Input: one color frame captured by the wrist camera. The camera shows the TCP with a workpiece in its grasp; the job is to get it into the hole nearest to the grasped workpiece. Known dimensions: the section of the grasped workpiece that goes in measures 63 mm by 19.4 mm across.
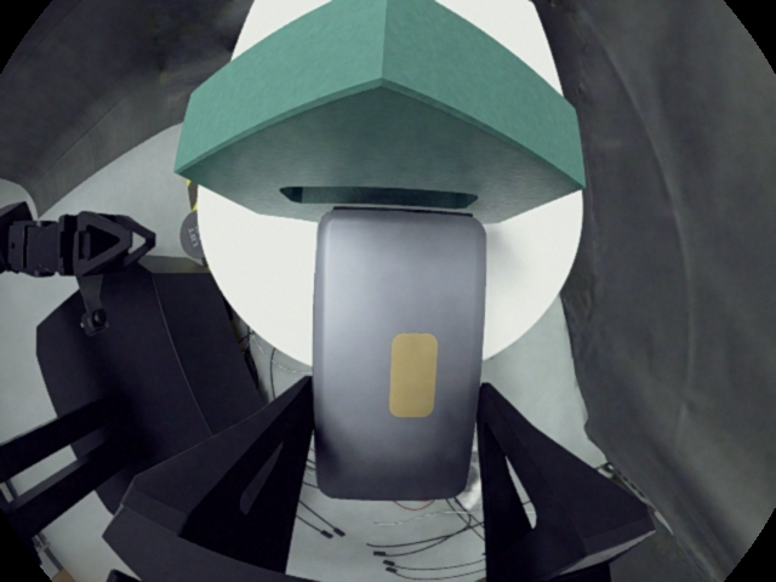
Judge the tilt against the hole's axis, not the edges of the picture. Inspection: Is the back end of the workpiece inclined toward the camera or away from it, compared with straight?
The back end is inclined 4° toward the camera.
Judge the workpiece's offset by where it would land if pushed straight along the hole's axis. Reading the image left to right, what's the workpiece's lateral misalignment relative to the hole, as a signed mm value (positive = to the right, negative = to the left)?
+9.1 mm
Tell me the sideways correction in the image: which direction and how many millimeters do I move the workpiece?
Left, 9.1 mm
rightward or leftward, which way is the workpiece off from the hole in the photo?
rightward
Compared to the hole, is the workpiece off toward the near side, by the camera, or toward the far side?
Toward the far side, 10.1 mm.
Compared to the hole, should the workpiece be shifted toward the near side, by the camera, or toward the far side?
Toward the near side, 10.1 mm.
